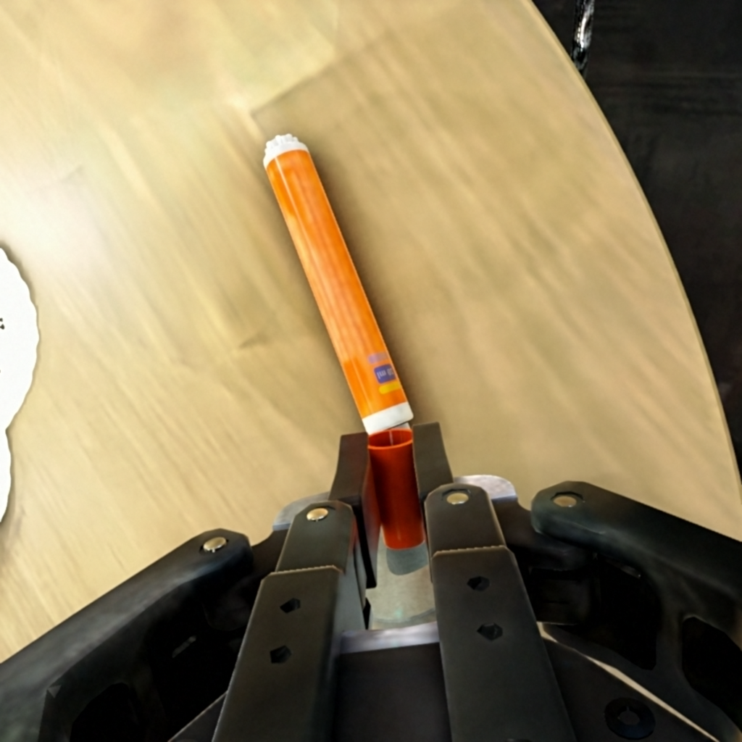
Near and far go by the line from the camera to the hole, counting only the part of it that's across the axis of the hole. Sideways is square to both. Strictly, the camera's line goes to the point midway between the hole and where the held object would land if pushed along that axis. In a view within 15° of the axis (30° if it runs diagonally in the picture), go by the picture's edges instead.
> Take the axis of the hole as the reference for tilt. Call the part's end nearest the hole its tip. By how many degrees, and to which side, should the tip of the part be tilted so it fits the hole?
25° to the right

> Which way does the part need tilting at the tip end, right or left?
Right

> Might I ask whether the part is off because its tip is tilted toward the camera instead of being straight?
Yes

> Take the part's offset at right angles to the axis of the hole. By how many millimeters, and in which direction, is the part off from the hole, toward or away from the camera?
1.7 mm toward the camera

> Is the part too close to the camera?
Yes.
